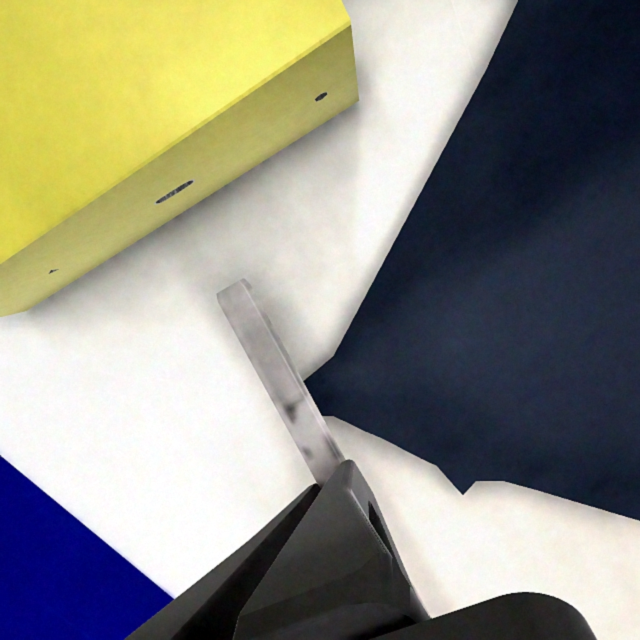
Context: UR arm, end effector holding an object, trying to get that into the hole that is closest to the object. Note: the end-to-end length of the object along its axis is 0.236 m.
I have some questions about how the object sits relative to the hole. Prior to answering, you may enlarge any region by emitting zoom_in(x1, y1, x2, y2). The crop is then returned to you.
zoom_in(70, 130, 360, 420)
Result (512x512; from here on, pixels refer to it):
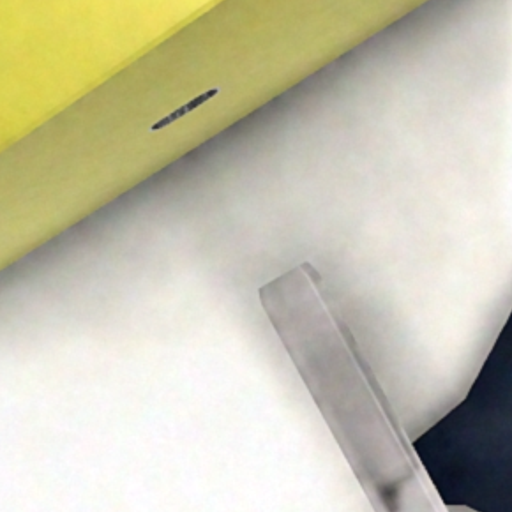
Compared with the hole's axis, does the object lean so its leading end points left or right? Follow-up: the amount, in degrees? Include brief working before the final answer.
Leading end at [282, 275]
30 mm back along its center line: [367, 432]
If it were straight, that would be at [370, 427]
The difference has a component of 4.4 px left
At about 5.9 px/mm, that's 4.4 / 5.9 = 0.7 mm
Its tail end leans asin(0.7 / 30) = 1° that way, so its leading end points right
Answer: 1° right
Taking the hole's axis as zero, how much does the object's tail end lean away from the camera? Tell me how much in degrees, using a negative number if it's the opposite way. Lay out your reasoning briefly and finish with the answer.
If it were straight, the object would be seen about 88° from end-on
It's seen about 82° from end-on
Its tail end leans 88 - 82 = 6° closer to the camera, so its leading end points farther from the camera
Answer: -6
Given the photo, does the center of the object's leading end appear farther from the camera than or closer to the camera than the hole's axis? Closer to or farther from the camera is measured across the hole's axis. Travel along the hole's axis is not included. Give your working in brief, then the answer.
Leading end at [282, 275], hole at [184, 109]
Gap along the axis ≈ 31.6 mm
Pushed straight in, it lands at [183, 103]
Its miss has a component of 6.0 px closer to the camera
Scale that way ≈ 1.95 px/mm
Offset = 6.0 / 1.95 = 3.1 mm
Answer: closer
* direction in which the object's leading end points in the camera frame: [-0.47, -0.88, -0.04]
